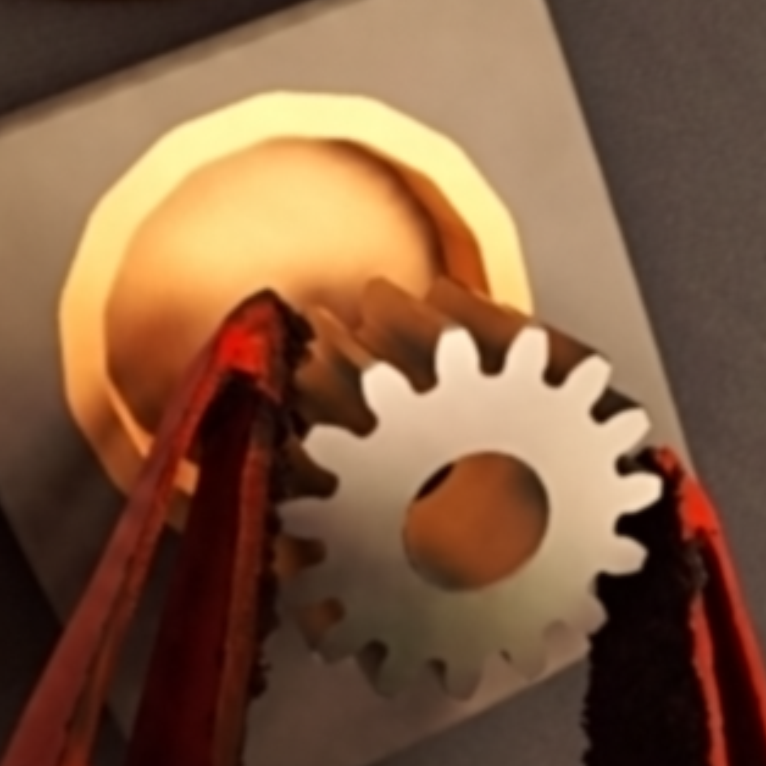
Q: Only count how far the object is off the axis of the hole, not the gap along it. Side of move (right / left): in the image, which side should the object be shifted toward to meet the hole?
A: Left

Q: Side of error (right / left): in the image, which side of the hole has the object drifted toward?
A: Right

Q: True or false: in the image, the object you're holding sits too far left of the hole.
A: False

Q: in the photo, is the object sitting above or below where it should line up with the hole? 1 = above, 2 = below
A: 2
